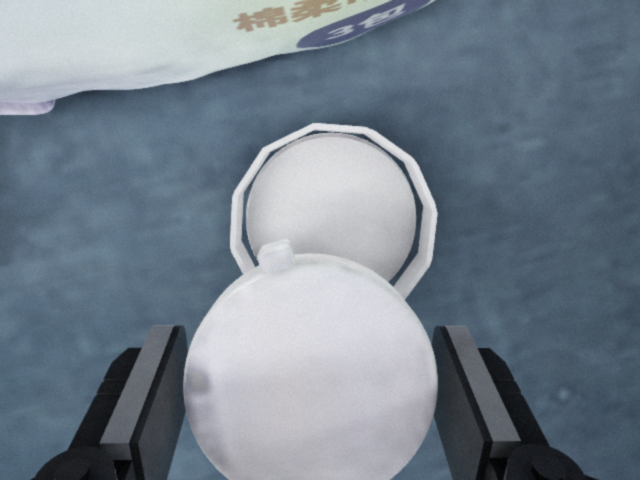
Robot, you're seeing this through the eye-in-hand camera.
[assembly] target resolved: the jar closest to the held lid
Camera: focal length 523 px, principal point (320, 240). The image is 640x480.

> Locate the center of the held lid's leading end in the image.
(310, 366)

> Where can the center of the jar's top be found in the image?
(333, 229)

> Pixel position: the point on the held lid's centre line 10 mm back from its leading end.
(311, 384)

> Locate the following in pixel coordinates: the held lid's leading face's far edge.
(316, 472)

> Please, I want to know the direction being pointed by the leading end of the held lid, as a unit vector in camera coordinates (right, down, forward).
[-0.03, -0.13, 0.99]

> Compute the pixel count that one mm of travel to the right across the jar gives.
4.1

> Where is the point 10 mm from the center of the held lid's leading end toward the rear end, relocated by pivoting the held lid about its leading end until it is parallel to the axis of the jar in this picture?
(310, 386)

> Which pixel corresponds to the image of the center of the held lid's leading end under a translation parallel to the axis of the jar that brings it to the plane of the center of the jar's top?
(311, 345)

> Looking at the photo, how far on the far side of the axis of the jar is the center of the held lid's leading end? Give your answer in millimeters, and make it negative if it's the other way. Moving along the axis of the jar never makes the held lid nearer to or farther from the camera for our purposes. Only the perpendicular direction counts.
+29.5

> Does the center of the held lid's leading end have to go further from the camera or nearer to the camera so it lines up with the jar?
nearer

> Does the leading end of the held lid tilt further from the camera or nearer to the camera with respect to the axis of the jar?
further

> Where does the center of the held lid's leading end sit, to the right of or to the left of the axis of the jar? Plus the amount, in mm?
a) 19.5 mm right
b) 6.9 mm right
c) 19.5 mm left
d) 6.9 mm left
d

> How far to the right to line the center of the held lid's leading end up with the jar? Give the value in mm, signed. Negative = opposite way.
+6.9

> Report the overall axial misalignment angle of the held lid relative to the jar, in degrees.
3 degrees
